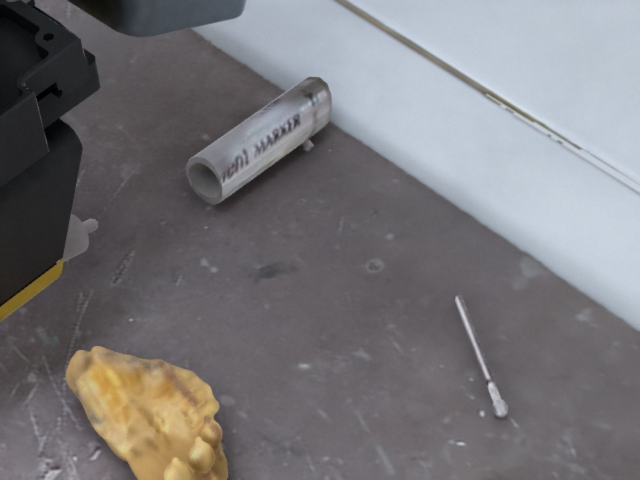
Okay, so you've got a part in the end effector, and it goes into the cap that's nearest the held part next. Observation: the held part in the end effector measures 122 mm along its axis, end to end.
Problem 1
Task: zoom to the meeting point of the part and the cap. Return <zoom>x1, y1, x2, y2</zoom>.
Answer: <zoom>0, 50, 230, 280</zoom>
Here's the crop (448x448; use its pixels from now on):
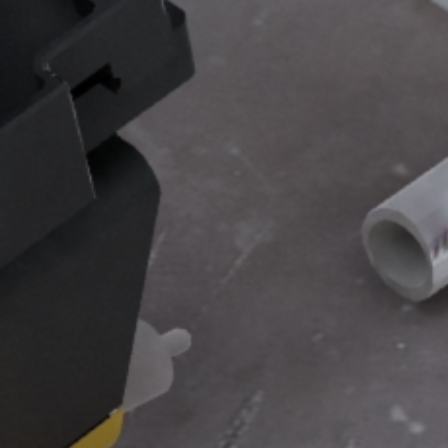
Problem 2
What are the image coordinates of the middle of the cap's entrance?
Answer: (398,253)
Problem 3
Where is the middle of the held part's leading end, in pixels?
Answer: (188,336)
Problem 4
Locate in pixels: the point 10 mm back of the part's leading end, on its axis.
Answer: (132,362)
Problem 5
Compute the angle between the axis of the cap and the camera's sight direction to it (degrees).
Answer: 62
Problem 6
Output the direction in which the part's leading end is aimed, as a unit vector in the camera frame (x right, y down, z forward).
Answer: [0.68, -0.36, 0.64]
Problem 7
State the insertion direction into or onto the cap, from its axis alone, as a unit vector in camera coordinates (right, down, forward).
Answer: [0.70, -0.52, 0.49]
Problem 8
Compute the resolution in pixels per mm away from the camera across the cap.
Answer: 3.3
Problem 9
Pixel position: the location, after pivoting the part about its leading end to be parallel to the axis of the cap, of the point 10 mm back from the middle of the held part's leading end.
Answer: (132,374)
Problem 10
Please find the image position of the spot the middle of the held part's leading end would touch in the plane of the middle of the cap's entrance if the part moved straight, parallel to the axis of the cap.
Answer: (377,204)
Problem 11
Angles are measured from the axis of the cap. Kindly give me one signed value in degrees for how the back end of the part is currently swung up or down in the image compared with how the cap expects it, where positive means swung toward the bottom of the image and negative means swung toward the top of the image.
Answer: -8°
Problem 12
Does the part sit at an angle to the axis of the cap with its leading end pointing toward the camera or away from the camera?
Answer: away
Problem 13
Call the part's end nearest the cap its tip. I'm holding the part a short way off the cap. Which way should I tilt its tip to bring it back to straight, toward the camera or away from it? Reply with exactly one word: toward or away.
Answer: toward
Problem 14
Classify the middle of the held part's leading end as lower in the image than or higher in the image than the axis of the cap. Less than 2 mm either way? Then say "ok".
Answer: higher
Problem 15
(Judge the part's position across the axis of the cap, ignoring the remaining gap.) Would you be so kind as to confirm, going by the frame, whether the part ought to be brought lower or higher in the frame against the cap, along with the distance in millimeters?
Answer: Lower, 7.3 mm
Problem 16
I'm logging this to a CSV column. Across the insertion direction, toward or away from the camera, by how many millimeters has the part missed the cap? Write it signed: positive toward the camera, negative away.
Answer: 3.4
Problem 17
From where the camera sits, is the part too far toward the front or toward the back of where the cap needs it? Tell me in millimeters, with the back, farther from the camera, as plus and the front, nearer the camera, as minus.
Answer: -3.4 mm
